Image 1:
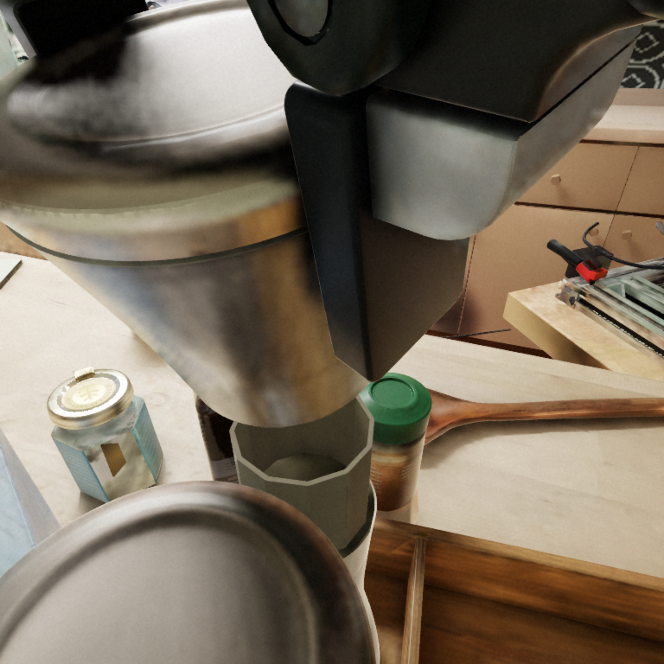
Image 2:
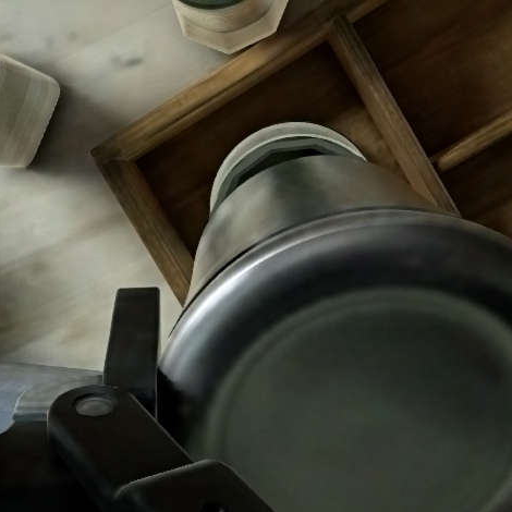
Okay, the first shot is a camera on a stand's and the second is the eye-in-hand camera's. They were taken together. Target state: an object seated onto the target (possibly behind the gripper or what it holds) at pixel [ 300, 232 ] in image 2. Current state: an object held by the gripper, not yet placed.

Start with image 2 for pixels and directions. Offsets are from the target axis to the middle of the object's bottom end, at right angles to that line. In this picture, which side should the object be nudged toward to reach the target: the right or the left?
It should be nudged toward the left.

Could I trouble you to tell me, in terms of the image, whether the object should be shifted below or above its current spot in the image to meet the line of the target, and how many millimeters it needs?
Above, 6.2 mm

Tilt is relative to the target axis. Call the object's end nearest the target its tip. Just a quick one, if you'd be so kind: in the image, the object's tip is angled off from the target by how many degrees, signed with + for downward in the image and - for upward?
-16°

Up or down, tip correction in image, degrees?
Down 16°

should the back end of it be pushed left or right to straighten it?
left

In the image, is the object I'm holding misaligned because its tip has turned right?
No

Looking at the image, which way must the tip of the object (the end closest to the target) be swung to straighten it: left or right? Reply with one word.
right
